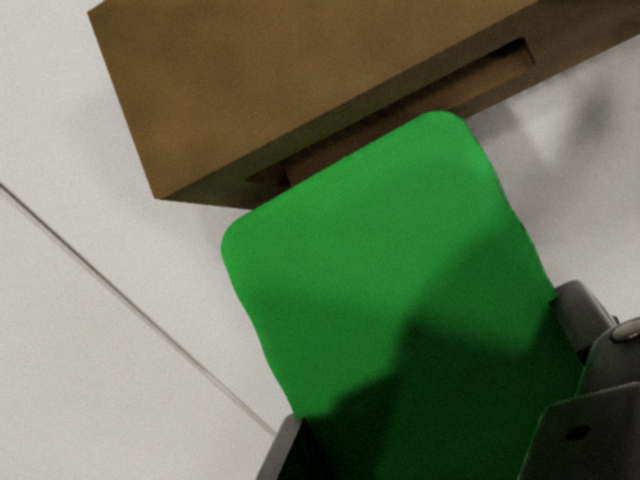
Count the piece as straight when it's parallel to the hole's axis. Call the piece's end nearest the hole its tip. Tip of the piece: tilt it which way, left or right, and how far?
4.5° to the right

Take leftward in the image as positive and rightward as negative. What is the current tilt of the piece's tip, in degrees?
4.5°

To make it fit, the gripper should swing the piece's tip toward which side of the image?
Right

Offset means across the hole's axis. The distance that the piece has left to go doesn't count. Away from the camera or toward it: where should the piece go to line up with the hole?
Toward it

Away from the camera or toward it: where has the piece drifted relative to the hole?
Away from it

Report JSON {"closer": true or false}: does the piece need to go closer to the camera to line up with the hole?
{"closer": true}

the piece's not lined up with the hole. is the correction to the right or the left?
to the right

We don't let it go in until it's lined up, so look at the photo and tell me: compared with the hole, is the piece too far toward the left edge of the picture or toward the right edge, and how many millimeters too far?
Toward the left edge, 13.3 mm

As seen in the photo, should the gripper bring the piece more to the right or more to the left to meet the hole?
It should bring it more to the right.
